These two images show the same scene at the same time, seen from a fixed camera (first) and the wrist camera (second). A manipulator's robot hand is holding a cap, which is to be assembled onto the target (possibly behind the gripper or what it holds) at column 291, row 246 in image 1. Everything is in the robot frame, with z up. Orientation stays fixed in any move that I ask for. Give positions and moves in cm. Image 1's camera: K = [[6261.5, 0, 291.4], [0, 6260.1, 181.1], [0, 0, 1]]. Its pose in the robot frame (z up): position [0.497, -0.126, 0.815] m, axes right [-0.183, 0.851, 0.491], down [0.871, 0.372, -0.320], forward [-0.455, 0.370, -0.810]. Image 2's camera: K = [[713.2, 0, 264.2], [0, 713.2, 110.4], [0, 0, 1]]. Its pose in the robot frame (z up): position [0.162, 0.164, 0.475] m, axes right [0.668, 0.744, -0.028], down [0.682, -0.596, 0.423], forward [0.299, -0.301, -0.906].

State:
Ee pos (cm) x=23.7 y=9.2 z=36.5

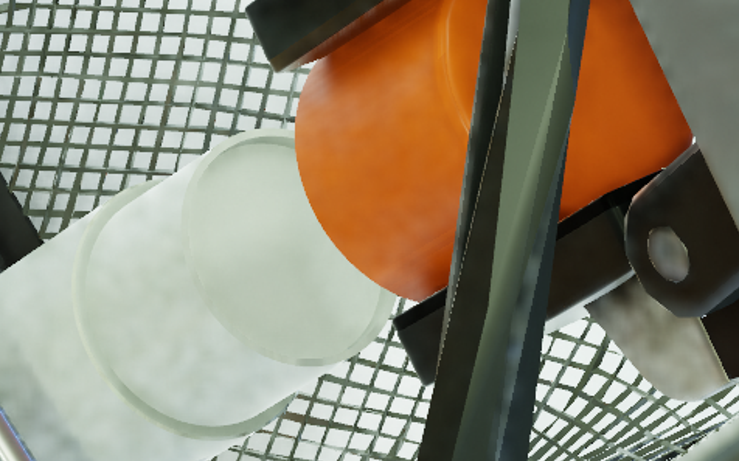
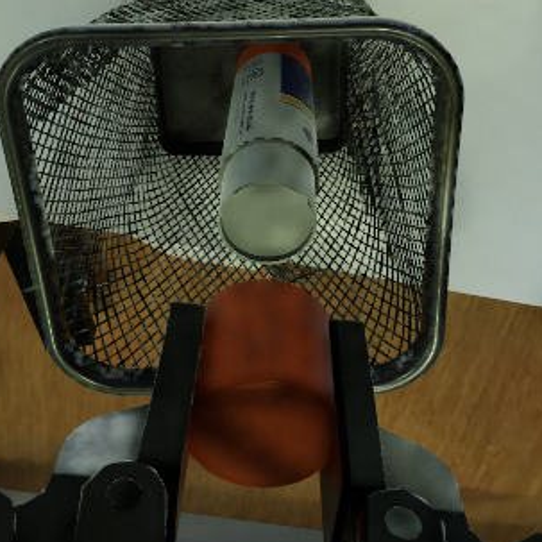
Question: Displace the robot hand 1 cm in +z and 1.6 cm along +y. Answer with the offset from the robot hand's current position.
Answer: x=0.0 y=1.6 z=1.0
